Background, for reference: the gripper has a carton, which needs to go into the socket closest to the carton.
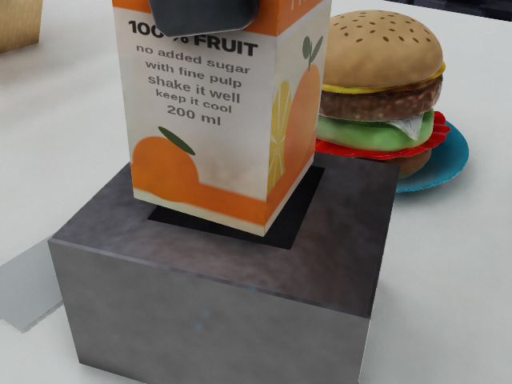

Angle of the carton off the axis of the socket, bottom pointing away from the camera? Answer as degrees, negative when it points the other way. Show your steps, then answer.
Bottom at (229, 178)
30 mm back along its center line: (232, 77)
If it were straight, that would be at (227, 76)
The difference has a component of 0.6 px closer to the camera
At about 1.53 px/mm, that's 0.6 / 1.53 = 0.4 mm
Its top leans asin(0.4 / 30) = 1° that way, so its bottom points farther from the camera
Answer: 1
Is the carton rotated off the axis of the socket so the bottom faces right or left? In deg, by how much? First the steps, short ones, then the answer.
Bottom at (229, 178)
30 mm back along its center line: (232, 77)
If it were straight, that would be at (227, 76)
The difference has a component of 4.5 px right
At about 4.03 px/mm, that's 4.5 / 4.03 = 1.1 mm
Its top leans asin(1.1 / 30) = 2° that way, so its bottom points left
Answer: left, 2°
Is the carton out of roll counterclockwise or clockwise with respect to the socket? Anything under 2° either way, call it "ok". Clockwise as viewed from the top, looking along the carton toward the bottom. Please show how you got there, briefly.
Across its bottom, its midline runs from (171, 162) to (291, 195)
Matched to the socket, that would run from (169, 165) to (292, 192)
So it's rolled about 5° clockwise
Answer: clockwise
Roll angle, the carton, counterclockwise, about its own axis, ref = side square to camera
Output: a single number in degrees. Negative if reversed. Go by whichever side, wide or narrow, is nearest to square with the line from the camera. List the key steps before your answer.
Across its bottom, its midline runs from (171, 162) to (291, 195)
Square to the camera, that would run from (162, 176) to (294, 180)
So it's rolled about 24° clockwise
Answer: -24
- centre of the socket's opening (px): (242, 191)
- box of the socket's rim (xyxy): [146, 147, 325, 250]
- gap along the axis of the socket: 4.5 mm
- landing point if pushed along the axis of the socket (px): (229, 191)
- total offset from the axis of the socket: 3.8 mm
